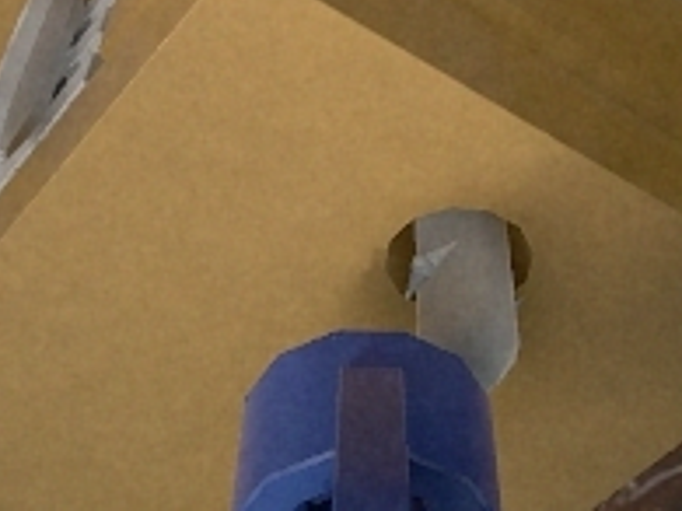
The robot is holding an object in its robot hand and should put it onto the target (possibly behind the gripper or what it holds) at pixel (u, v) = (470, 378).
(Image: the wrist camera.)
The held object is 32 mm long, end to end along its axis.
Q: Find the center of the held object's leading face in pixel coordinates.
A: (367, 416)
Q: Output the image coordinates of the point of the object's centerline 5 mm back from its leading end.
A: (366, 467)
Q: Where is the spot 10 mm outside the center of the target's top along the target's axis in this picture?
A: (477, 484)
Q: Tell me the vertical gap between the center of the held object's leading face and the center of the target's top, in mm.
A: 4 mm
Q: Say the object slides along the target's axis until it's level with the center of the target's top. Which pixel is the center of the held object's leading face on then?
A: (368, 380)
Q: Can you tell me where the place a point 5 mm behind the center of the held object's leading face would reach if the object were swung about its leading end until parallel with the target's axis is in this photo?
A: (366, 471)
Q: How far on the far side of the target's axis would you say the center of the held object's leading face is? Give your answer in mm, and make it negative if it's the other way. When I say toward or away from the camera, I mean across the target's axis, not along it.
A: 0
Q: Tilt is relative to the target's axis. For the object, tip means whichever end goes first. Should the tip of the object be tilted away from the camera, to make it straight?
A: No
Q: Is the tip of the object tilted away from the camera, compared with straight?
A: Yes
